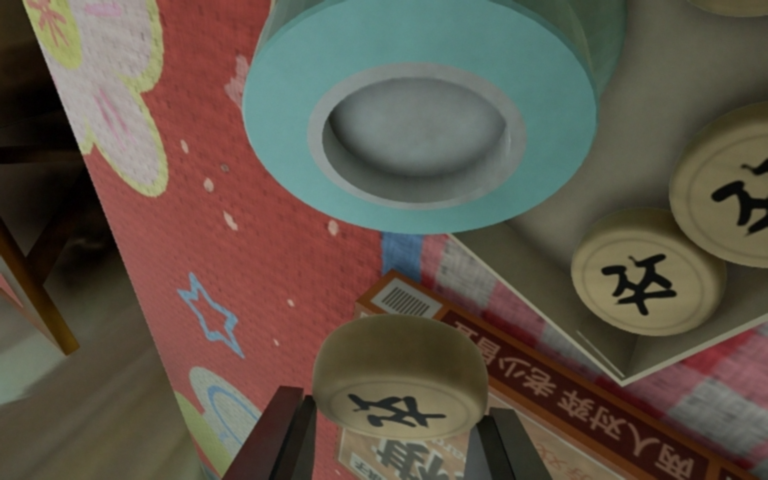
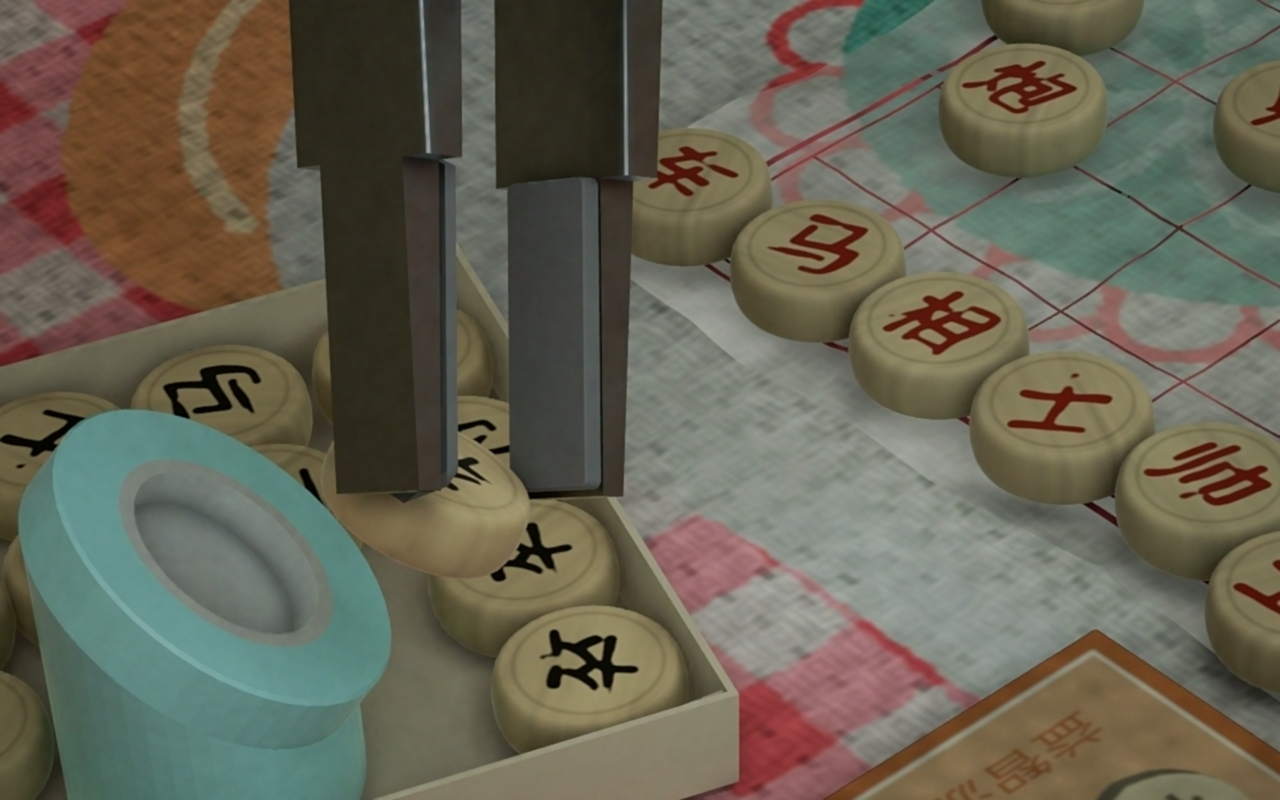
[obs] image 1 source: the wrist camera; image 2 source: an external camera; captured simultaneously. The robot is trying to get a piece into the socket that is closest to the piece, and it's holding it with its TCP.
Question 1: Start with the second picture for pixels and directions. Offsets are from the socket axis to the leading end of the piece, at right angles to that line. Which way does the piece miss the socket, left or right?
right
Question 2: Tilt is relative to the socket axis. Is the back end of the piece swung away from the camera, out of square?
Yes
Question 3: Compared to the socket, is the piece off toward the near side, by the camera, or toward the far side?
Toward the near side, 10.8 mm.
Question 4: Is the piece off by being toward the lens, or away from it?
Toward the lens, 10.8 mm.
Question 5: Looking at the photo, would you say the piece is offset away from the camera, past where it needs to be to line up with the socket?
No
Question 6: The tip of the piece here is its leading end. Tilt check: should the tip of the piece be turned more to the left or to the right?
left
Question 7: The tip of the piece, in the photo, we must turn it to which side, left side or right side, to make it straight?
left
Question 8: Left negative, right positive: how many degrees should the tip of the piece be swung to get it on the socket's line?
-11°
